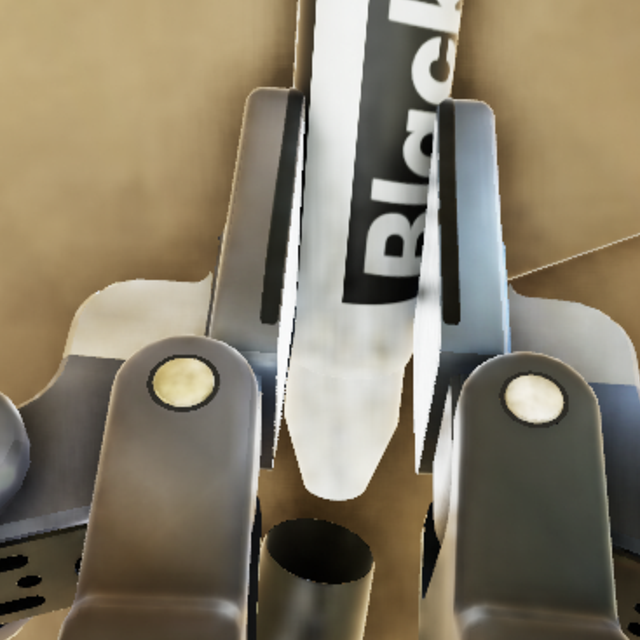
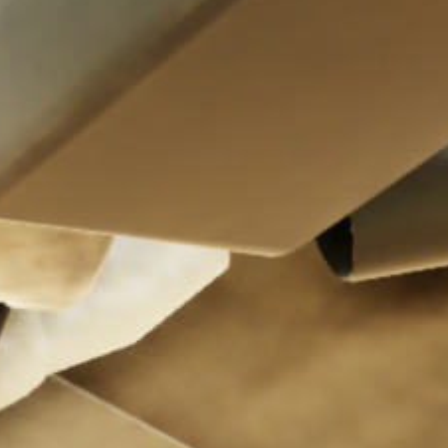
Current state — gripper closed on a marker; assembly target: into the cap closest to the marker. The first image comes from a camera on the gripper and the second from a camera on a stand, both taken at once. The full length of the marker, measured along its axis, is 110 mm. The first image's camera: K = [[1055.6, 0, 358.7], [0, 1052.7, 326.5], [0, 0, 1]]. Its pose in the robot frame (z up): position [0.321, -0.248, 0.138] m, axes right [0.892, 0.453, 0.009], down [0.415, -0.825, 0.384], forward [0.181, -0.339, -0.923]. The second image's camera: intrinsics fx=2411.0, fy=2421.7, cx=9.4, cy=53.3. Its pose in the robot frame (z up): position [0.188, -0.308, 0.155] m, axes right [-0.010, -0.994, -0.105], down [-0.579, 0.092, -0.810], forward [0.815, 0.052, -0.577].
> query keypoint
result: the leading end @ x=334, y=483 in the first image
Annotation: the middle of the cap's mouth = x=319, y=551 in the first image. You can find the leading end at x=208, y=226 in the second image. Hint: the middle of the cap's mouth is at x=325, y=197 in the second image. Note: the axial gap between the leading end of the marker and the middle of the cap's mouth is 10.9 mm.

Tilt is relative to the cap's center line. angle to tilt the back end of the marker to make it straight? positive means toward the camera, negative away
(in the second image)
-6°
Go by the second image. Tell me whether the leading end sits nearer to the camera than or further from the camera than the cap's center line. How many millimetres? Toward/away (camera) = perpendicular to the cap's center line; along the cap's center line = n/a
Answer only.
nearer, 0.4 mm
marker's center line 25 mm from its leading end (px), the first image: x=351, y=305
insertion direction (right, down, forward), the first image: [-0.22, 0.90, 0.37]
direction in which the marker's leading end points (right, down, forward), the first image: [-0.09, 0.92, 0.38]
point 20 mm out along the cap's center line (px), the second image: x=109, y=254
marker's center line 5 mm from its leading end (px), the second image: x=157, y=245
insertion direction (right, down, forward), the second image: [0.96, -0.24, 0.15]
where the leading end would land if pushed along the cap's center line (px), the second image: x=326, y=195
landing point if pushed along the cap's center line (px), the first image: x=317, y=552
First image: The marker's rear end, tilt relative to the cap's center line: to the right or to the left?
left
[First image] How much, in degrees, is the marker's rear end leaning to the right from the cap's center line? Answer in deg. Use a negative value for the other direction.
-7
